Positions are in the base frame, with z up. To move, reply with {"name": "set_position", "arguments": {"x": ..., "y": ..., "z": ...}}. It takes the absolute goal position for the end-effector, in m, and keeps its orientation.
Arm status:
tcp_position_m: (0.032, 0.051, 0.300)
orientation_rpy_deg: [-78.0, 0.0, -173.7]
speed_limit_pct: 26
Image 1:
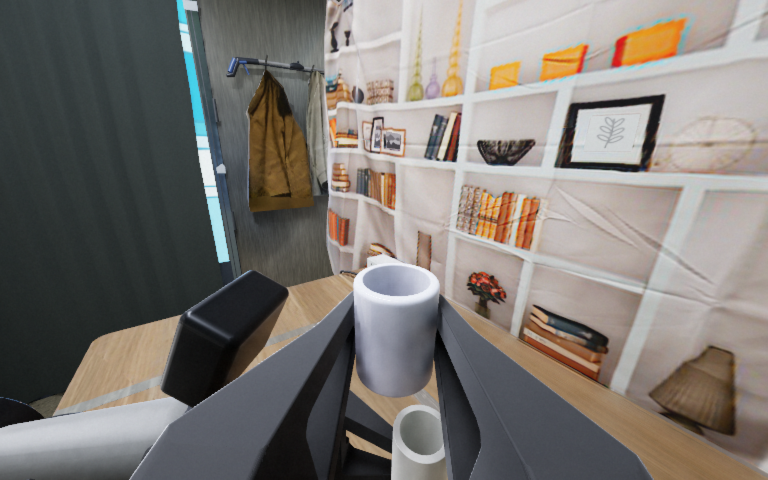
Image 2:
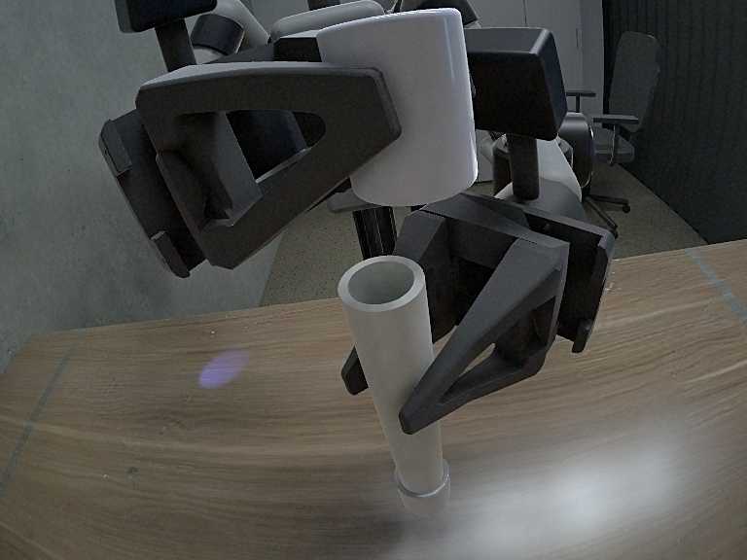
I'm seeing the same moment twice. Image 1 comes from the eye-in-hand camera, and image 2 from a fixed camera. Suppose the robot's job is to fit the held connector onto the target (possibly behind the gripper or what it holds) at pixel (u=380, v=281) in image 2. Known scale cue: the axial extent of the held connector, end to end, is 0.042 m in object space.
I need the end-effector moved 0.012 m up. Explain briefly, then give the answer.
Now at (0.032, 0.051, 0.300)
Move by (0.000, 0.000, 0.012)
x: 0.032 + 0.000 = 0.032
y: 0.051 + 0.000 = 0.051
z: 0.300 + 0.012 = 0.312
Final answer: {"name": "set_position", "arguments": {"x": 0.032, "y": 0.051, "z": 0.312}}
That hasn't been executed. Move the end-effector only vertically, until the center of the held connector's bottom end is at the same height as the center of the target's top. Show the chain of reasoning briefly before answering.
Now at (0.032, 0.051, 0.300)
Move by (0.000, 0.000, -0.028)
x: 0.032 + 0.000 = 0.032
y: 0.051 + 0.000 = 0.051
z: 0.300 - 0.028 = 0.272
Final answer: {"name": "set_position", "arguments": {"x": 0.032, "y": 0.051, "z": 0.272}}
